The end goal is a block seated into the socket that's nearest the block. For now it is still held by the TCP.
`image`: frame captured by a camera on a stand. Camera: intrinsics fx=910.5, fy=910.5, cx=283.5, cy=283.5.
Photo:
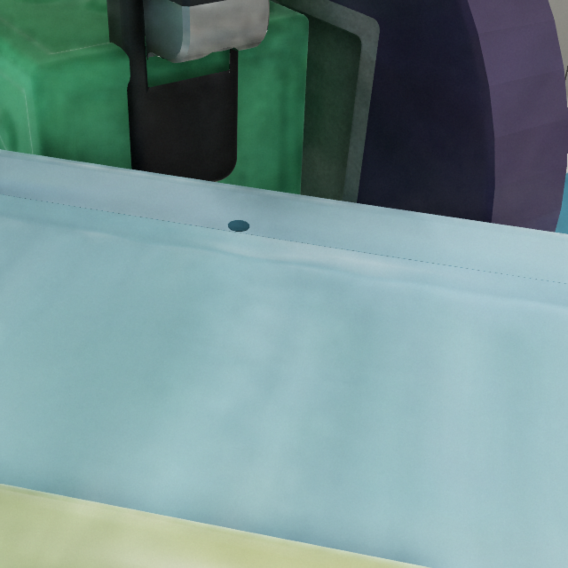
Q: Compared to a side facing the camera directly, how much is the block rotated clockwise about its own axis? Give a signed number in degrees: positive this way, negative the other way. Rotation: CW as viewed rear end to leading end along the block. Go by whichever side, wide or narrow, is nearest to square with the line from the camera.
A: 27
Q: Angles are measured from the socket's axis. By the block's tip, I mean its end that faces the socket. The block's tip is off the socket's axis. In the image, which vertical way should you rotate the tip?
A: Down
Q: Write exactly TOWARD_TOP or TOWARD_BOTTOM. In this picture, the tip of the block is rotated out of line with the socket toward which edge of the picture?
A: TOWARD_TOP
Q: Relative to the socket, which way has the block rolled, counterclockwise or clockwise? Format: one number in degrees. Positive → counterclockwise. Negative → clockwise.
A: 0
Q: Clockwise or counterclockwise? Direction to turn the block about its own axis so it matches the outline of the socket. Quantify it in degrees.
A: 0°
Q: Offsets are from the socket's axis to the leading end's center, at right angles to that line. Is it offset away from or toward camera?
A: Away
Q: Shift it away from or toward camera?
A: Toward
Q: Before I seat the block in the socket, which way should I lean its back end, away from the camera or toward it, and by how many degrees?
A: Toward the camera, by 2 degrees.
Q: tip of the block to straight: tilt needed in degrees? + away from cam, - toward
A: +2°
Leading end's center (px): (229, 105)
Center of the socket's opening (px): (261, 127)
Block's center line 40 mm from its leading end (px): (60, 147)
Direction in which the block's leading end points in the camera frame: [0.80, -0.31, 0.51]
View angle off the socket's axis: 55°
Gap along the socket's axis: 4.6 mm
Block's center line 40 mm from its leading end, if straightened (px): (60, 139)
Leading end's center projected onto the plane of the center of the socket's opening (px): (247, 102)
